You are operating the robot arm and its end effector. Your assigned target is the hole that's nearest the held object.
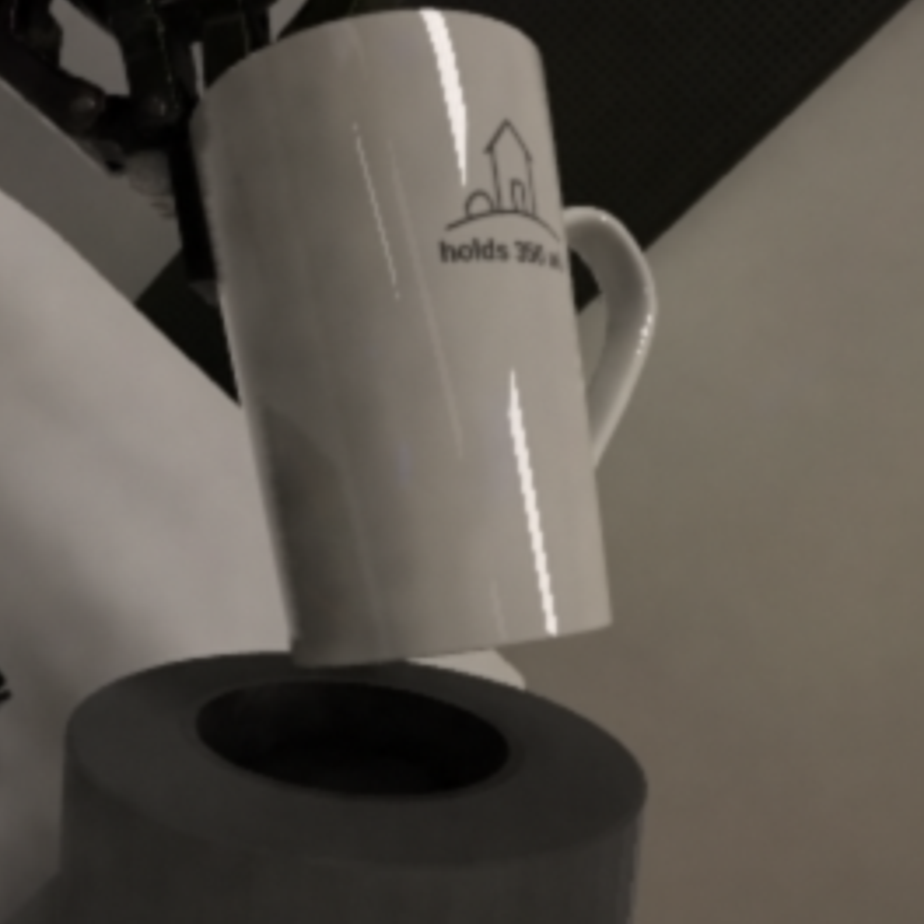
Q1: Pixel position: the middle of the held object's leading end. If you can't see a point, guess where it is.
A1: (448, 643)
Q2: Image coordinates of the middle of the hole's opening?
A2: (350, 729)
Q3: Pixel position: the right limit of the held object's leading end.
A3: (609, 622)
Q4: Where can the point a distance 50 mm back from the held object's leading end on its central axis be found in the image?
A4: (413, 424)
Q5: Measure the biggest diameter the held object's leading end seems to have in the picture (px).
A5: 322 px
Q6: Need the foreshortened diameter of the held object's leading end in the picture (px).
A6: 19 px
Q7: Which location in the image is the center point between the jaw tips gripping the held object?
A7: (233, 290)
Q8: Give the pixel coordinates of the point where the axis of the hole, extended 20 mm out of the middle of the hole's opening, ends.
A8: (356, 645)
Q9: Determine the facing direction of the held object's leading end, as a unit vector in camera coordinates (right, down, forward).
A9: [0.14, 0.98, -0.15]
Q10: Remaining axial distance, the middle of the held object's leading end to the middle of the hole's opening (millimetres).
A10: 25 mm
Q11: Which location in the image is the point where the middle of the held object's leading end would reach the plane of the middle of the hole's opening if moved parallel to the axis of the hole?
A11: (440, 752)
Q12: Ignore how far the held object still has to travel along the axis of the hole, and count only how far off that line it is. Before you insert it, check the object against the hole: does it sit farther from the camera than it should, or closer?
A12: Closer
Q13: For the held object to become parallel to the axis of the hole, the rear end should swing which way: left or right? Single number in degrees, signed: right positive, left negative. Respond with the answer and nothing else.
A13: 13
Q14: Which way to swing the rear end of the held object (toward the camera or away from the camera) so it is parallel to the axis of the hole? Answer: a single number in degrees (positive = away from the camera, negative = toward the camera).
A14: -12
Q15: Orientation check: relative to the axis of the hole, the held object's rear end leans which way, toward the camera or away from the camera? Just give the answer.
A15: away
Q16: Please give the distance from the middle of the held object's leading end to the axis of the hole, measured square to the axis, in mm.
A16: 22 mm
